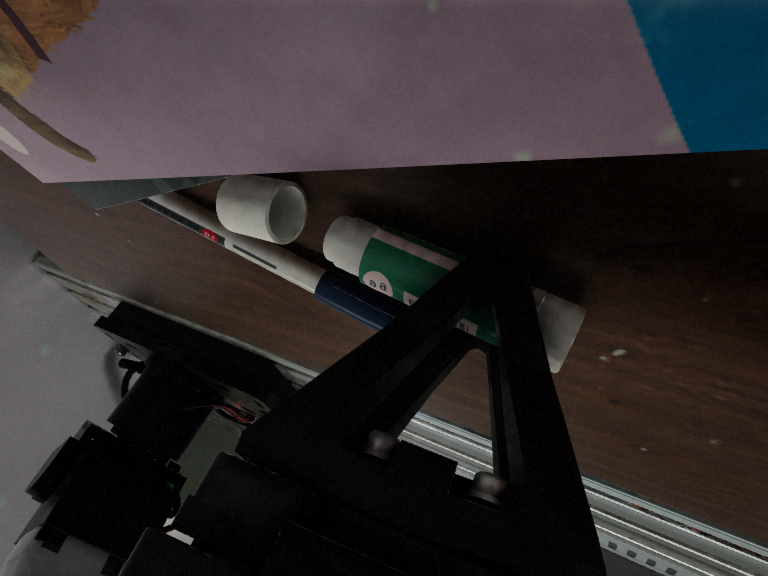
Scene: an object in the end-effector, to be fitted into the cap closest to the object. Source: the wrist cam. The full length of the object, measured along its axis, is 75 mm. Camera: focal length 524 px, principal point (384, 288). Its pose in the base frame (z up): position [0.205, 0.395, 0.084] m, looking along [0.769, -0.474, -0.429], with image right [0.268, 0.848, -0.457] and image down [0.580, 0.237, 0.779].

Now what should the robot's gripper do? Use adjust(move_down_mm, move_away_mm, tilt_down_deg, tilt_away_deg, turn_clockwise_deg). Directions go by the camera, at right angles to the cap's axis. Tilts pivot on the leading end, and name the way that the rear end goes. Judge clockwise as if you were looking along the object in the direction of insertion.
adjust(-3.8, -8.5, -10, -9, 0)

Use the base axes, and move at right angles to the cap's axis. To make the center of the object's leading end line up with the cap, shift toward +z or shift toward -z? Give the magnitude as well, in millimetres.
1.7 mm +z

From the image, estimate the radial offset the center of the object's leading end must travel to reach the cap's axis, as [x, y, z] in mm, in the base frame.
[-9.2, 0.0, 1.7]

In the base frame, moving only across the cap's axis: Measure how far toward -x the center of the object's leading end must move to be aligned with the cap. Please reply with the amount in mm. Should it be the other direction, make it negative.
9.2

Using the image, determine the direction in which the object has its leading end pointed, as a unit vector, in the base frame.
[-0.22, -0.97, -0.05]

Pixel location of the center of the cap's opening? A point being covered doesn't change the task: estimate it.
(288, 213)

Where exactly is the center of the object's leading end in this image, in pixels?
(335, 236)

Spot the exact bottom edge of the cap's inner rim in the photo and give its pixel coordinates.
(282, 240)

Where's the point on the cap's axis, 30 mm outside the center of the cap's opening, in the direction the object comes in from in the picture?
(369, 231)

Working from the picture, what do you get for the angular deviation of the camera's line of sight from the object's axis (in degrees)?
64.7

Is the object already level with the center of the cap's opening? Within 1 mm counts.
No

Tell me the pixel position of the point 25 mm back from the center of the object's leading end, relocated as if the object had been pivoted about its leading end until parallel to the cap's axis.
(405, 253)
